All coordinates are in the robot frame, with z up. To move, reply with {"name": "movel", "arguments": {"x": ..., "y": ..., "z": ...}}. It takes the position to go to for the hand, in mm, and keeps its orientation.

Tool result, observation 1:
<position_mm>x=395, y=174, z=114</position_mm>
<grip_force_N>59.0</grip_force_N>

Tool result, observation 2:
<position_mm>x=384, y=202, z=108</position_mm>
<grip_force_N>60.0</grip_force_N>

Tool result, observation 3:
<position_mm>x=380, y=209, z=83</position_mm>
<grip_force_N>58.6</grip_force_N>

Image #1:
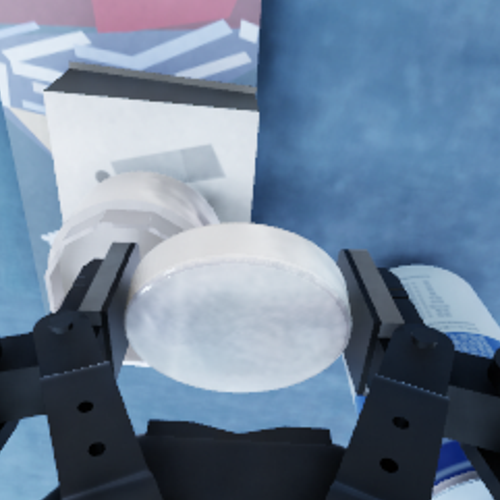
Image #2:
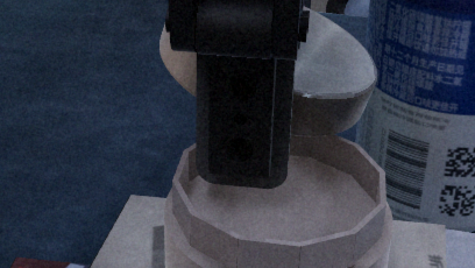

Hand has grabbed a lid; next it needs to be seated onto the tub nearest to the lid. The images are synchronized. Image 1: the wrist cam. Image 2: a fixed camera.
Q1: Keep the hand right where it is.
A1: {"name": "movel", "arguments": {"x": 380, "y": 209, "z": 83}}
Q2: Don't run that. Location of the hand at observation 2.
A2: x=384, y=202, z=108
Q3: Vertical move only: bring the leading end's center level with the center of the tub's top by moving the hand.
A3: {"name": "movel", "arguments": {"x": 380, "y": 209, "z": 73}}
